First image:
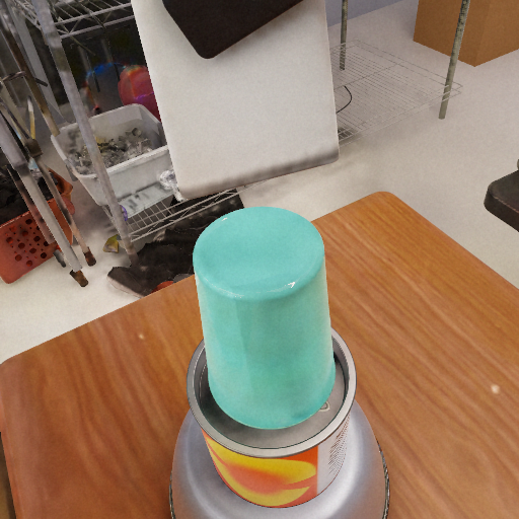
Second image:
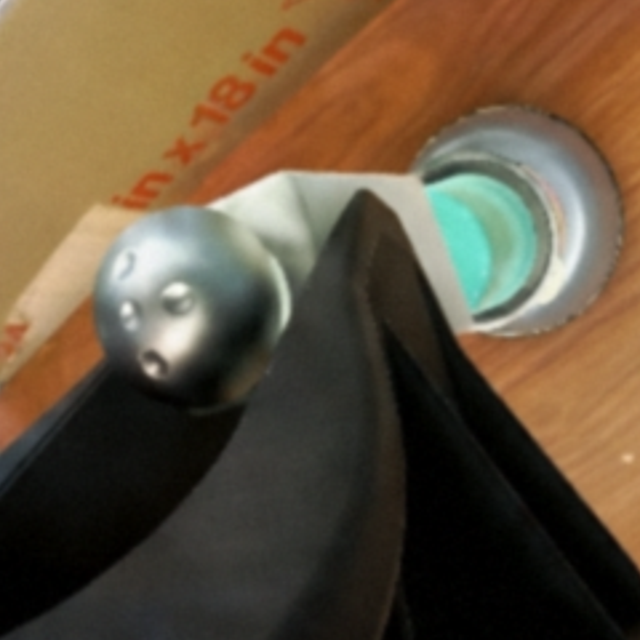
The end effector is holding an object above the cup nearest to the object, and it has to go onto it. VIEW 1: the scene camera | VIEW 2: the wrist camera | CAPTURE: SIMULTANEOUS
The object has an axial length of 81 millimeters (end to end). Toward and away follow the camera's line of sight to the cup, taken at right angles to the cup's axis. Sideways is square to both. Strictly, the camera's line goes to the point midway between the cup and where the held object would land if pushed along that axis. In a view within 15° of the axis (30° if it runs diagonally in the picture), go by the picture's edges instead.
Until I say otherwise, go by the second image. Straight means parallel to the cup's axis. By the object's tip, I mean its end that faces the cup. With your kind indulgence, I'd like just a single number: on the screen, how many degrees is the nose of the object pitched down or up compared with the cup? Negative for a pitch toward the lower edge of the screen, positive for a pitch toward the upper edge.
-4°
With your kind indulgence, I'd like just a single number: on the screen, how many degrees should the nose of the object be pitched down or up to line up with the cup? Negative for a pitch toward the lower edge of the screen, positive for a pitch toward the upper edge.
+4°
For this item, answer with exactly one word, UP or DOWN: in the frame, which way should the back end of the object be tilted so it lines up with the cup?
DOWN
